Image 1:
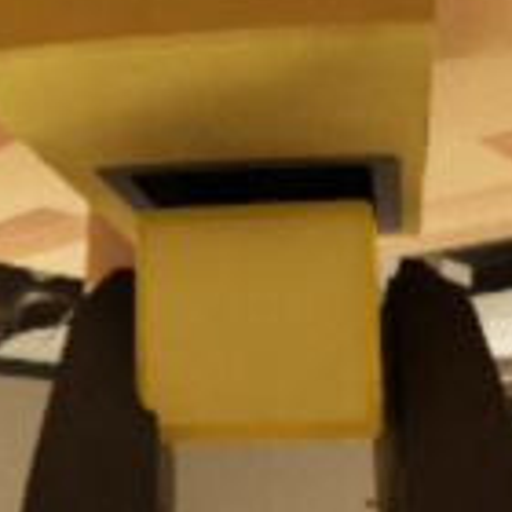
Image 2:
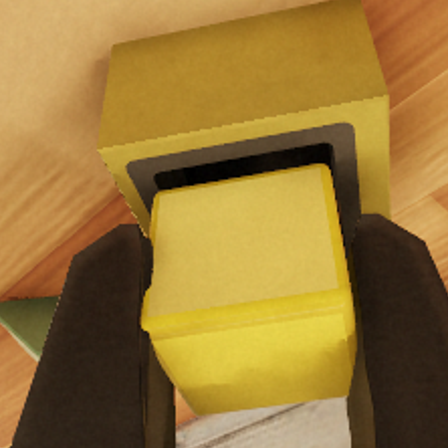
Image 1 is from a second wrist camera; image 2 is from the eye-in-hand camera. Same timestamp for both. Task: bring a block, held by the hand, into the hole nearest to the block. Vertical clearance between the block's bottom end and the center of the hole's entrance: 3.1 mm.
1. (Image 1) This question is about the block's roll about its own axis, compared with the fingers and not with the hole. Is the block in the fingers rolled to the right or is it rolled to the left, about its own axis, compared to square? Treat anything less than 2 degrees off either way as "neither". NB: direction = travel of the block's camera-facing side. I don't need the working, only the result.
left

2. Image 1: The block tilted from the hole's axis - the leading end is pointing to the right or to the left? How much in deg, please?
1 degree left

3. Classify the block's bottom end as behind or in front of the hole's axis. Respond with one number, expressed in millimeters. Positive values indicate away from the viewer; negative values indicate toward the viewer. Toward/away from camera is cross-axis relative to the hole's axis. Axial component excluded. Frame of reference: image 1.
0

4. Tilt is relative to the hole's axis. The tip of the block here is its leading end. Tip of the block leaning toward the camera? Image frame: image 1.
Yes
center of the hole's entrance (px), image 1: (263, 203)
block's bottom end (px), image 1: (267, 224)
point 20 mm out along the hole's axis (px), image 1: (263, 346)
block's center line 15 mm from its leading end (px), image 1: (269, 332)
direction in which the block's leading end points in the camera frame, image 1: [-0.03, -0.99, 0.13]
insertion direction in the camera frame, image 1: [-0.02, -0.98, 0.19]
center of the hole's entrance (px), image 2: (257, 215)
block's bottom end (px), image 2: (255, 229)
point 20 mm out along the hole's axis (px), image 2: (264, 305)
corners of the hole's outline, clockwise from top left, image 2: (151, 173), (332, 140), (345, 249), (199, 273)
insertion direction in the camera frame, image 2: [-0.07, -0.81, 0.58]
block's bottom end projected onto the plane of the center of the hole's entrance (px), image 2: (254, 216)
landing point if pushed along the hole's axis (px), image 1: (267, 202)
